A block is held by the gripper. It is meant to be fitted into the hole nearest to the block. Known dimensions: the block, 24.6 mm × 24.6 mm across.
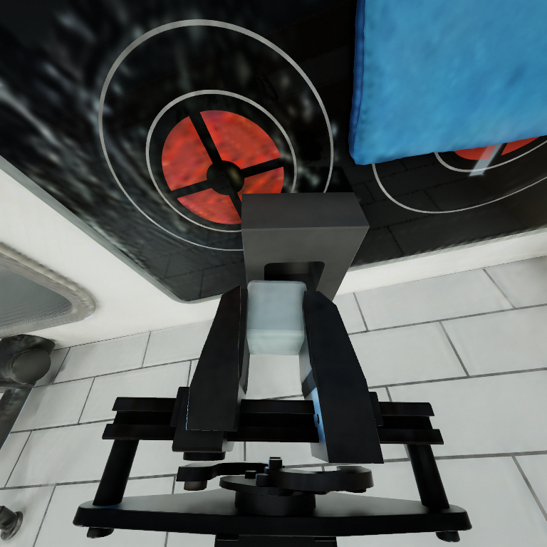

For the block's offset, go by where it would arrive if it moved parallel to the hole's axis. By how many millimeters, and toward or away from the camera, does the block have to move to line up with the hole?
10.7 mm away from the camera.
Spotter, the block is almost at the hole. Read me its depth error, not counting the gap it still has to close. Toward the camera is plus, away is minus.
+10.7 mm
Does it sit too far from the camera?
No.
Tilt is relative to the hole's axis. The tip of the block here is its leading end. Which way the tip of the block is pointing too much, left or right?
It points too much to the right.
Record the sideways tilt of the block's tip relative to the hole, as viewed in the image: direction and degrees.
Right, 4.7°
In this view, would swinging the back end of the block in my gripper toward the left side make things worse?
Yes
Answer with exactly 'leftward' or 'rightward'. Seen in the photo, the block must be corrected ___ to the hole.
rightward
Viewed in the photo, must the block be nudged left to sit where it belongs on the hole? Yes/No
No
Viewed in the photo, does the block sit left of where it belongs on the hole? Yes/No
Yes
